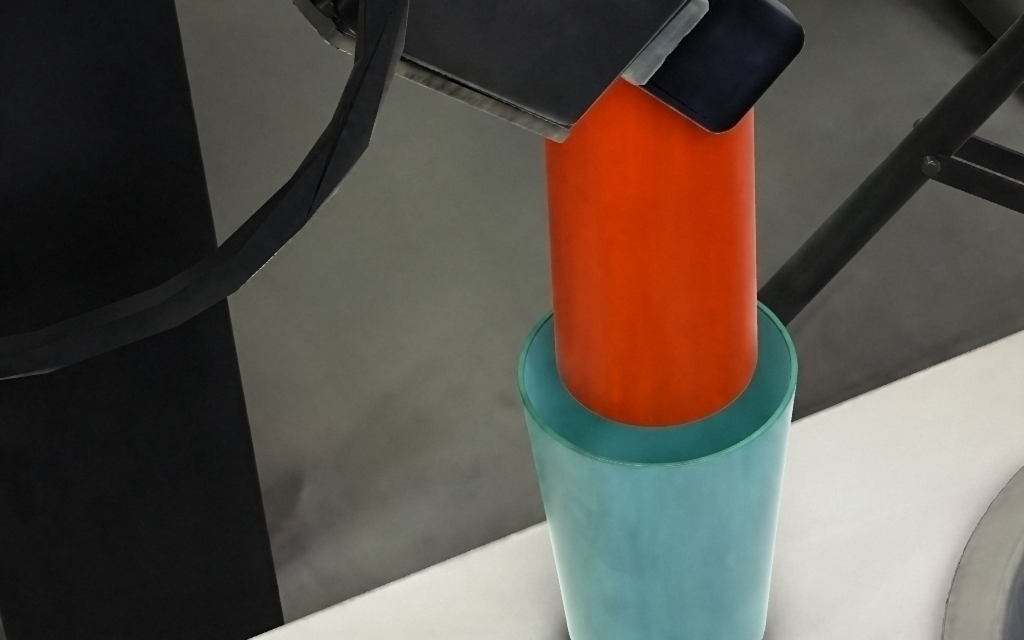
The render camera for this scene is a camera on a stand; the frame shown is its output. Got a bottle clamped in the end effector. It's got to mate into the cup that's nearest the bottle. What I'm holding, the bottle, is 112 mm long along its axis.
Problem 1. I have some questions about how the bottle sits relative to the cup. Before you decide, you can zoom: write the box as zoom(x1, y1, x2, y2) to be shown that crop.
zoom(280, 0, 910, 630)
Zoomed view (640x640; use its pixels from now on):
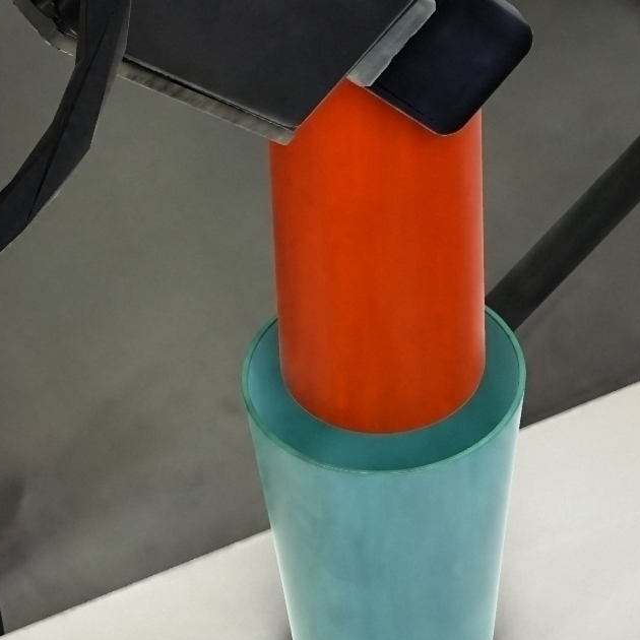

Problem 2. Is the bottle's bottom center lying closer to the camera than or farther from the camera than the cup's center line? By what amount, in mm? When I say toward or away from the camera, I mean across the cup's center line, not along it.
Farther, 0.2 mm

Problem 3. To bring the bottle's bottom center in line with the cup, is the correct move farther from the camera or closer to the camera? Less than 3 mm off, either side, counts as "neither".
neither

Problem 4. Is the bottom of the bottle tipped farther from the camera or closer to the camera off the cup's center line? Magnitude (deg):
Closer, 1°

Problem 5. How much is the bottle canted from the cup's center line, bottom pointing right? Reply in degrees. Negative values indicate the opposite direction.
0
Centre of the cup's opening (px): (383, 372)
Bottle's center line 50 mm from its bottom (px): (375, 141)
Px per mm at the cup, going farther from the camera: 4.1
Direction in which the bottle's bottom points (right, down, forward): [0.05, 0.73, 0.68]
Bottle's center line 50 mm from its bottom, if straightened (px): (374, 144)
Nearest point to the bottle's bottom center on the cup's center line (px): (382, 366)
